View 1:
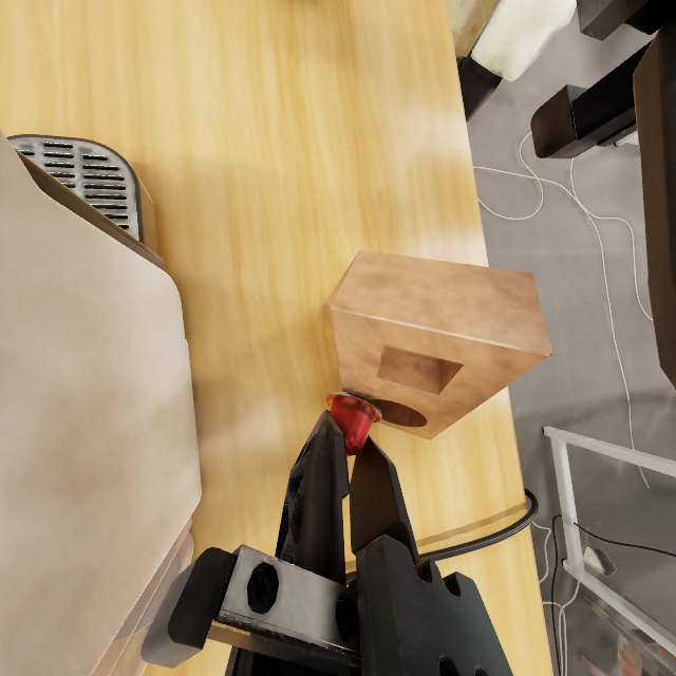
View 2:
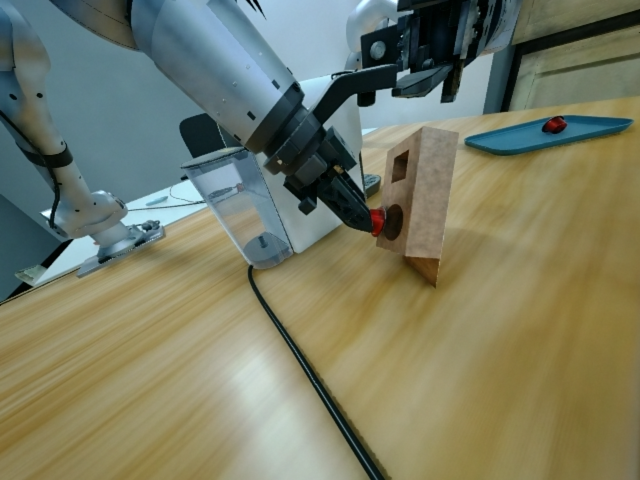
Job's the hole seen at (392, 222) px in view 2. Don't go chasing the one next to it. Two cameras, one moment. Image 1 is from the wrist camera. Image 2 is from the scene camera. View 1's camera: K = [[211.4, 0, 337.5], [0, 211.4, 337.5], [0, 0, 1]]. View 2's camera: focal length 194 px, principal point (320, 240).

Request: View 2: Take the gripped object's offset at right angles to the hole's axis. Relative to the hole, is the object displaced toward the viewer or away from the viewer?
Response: Away from the viewer
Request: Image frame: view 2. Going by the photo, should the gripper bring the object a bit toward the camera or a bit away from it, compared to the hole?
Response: A bit toward the camera, 24.5 mm.
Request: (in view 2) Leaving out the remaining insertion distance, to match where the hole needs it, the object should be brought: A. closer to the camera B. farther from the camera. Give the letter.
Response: A
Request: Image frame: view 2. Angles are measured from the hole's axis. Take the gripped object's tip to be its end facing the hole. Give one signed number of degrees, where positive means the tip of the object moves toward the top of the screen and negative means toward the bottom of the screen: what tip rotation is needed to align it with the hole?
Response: 6
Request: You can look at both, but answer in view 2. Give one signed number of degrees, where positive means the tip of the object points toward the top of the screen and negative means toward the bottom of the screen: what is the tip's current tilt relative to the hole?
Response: -6
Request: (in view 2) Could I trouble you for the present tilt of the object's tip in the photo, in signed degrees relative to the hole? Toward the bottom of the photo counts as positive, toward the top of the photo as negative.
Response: +6°
